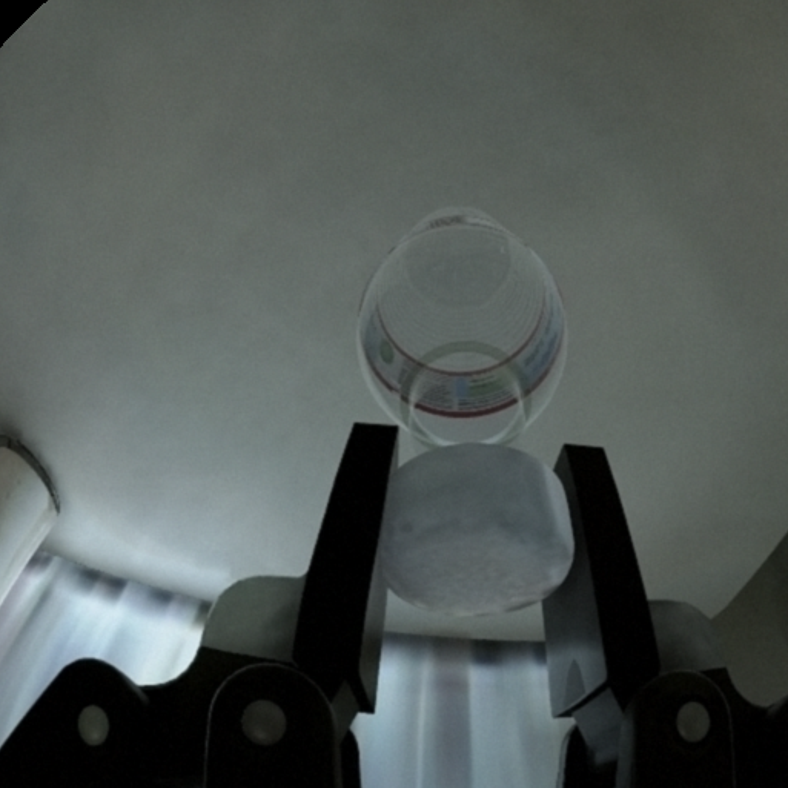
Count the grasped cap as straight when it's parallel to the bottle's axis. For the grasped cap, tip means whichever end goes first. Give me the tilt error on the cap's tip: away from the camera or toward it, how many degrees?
Toward the camera, 5.4°
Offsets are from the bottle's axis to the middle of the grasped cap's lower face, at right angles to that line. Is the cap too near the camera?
No
